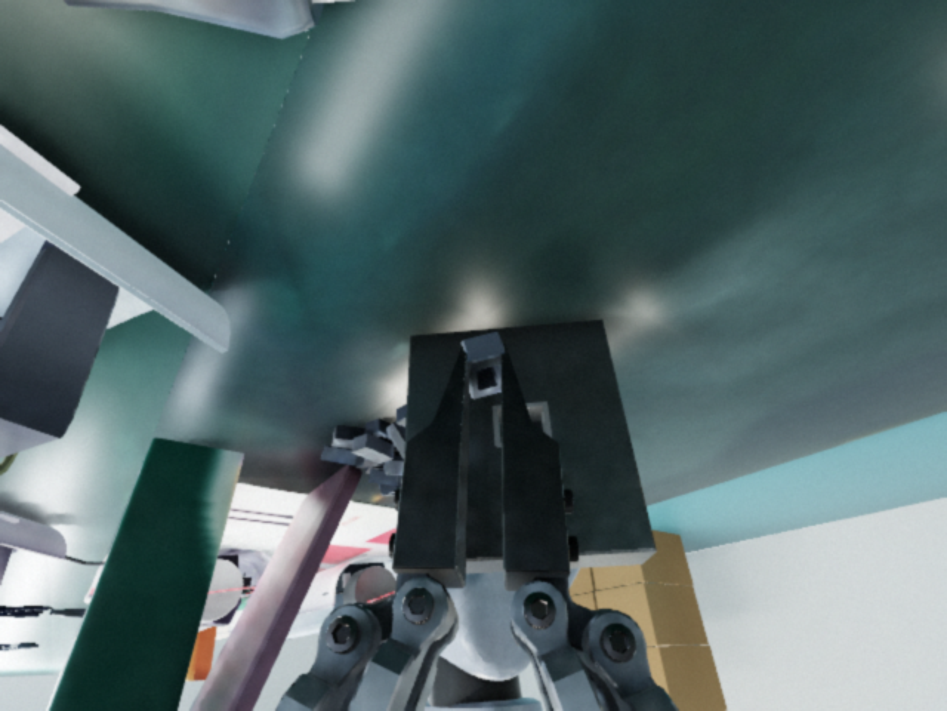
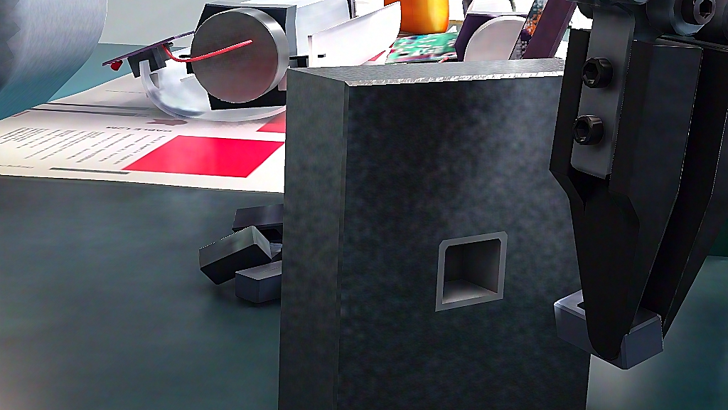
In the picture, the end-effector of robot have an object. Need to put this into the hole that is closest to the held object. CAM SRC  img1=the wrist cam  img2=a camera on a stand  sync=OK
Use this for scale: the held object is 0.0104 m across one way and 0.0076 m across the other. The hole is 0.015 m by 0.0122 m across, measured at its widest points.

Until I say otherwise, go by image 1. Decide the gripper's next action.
Swing the object's back end 3° left, pivoting on its leading end. Turn it 14° clockwise, as seen from its back end. Shift the object 10.1 mm right and 4.4 mm towards the camera. Then guide it straight in.
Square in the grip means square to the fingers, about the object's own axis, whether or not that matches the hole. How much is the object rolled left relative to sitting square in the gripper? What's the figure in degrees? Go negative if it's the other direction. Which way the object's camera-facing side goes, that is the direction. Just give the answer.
-17
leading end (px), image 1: (485, 385)
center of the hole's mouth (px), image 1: (521, 424)
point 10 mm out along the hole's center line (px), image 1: (521, 410)
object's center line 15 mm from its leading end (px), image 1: (484, 356)
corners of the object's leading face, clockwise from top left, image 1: (465, 379), (498, 370), (506, 391), (472, 400)
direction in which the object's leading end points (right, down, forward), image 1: [0.04, 0.57, 0.82]
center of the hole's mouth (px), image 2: (472, 270)
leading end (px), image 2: (573, 309)
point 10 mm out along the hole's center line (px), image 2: (504, 283)
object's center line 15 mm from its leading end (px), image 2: (626, 334)
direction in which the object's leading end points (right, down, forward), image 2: [-0.52, -0.24, 0.82]
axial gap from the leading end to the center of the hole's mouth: 19.7 mm
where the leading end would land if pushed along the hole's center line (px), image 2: (507, 283)
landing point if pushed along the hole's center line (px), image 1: (489, 414)
